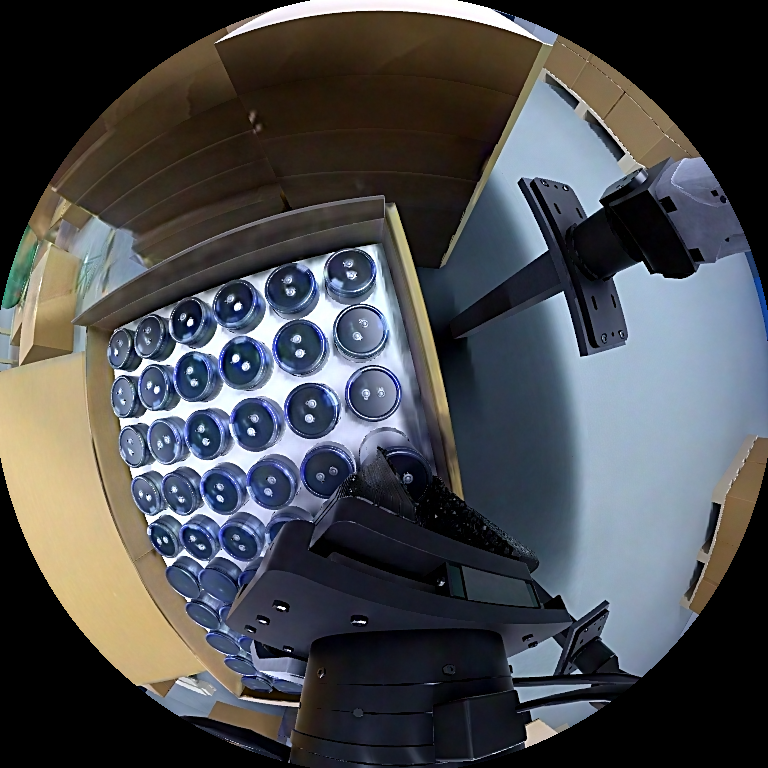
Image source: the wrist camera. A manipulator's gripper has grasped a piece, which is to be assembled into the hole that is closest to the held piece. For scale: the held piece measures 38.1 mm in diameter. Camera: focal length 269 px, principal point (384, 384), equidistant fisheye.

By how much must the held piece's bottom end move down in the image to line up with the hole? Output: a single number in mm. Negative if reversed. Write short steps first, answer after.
Leading end at (386, 456), hole at (385, 452)
Gap along the axis ≈ 9.1 mm
Pushed straight in, it lands at (384, 453)
Its miss has a component of 0.8 px down in the image
Scale that way ≈ 1.29 px/mm
Offset = 0.8 / 1.29 = 0.6 mm
Answer: -0.6
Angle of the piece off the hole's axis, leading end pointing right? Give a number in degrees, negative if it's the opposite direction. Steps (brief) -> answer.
Leading end at (386, 456)
10 mm back along its center line: (388, 460)
If it were straight, that would be at (387, 460)
The difference has a component of 0.5 px right
At about 1.46 px/mm, that's 0.5 / 1.46 = 0.3 mm
Its back end leans asin(0.3 / 10) = 2° that way, so its leading end points left
Answer: -2
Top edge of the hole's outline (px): (385, 426)
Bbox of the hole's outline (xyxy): [359, 427, 411, 477]
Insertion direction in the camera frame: [-0.10, 0.03, 0.99]
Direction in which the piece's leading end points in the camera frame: [-0.14, -0.03, 0.99]
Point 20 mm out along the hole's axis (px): (389, 459)
